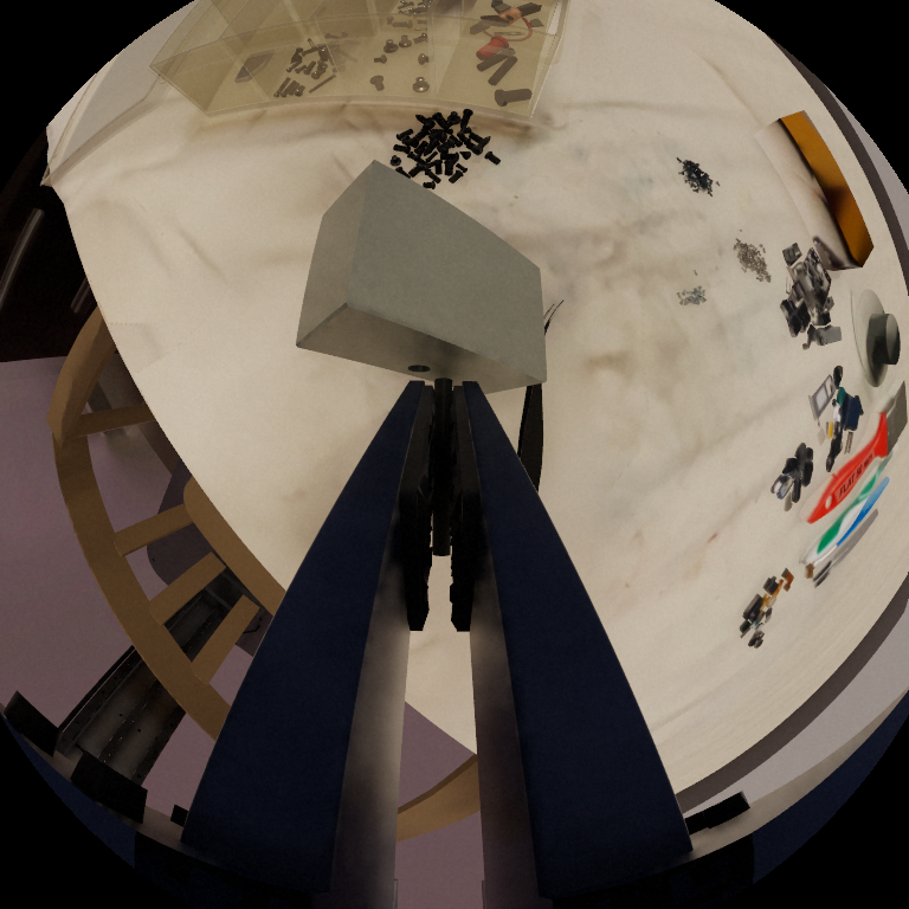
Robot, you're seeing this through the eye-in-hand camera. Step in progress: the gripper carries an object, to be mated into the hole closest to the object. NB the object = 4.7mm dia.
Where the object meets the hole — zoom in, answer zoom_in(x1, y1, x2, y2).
zoom_in(360, 350, 530, 520)
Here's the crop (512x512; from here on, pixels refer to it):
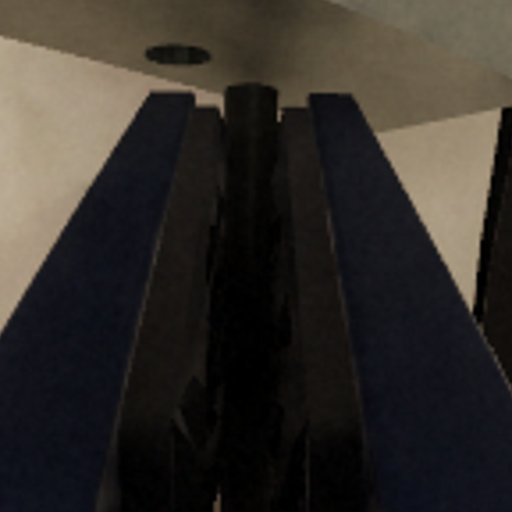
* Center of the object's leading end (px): (251, 91)
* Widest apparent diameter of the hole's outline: 68 px
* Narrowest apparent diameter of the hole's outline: 21 px
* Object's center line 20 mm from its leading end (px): (248, 321)
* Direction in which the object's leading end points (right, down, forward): [0.01, -1.00, 0.08]
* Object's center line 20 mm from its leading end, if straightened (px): (245, 320)
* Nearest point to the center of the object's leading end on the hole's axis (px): (176, 74)
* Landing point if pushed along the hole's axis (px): (252, 72)
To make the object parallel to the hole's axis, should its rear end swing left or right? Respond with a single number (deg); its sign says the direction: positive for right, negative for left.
-0.7
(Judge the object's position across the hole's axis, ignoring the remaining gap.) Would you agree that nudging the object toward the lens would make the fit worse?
No
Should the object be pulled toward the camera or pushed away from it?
pulled
